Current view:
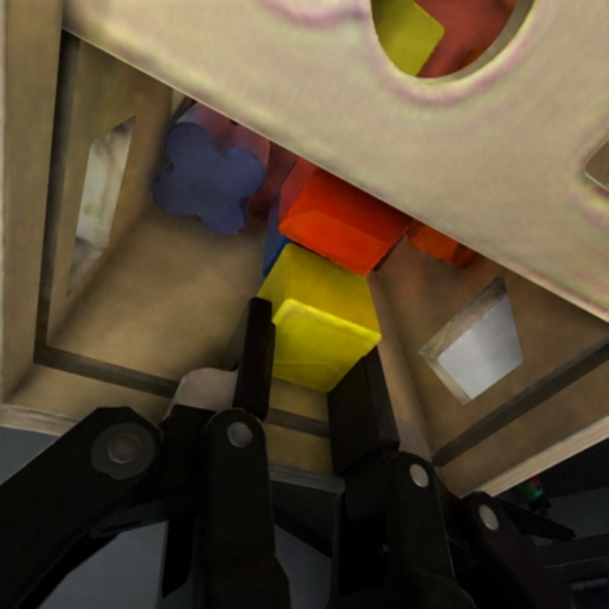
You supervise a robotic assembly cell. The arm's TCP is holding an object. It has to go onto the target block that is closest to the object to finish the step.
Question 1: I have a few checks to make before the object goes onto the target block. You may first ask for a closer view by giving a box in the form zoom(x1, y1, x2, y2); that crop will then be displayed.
zoom(180, 200, 390, 410)
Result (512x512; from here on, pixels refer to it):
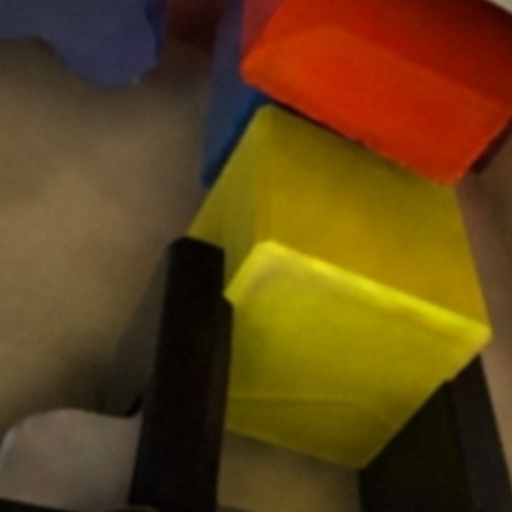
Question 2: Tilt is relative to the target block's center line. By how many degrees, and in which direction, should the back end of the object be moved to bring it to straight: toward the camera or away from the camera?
2°, toward the camera
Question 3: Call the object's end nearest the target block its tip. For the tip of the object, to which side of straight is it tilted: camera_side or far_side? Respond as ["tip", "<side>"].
["tip", "camera_side"]
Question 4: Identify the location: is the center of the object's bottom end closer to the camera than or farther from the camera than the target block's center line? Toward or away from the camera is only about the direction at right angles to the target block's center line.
Farther
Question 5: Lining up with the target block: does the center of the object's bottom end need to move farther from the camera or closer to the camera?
Closer
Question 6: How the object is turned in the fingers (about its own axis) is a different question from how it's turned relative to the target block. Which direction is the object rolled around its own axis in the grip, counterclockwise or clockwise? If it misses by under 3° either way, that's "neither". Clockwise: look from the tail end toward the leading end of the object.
neither
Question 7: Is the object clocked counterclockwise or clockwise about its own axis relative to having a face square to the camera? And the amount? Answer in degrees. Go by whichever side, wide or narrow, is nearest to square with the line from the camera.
31° clockwise
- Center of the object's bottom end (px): x=311, y=223
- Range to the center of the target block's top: 13.3 cm
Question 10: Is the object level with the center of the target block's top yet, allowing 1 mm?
No
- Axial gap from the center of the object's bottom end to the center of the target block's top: 14 mm
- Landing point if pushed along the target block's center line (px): x=308, y=167
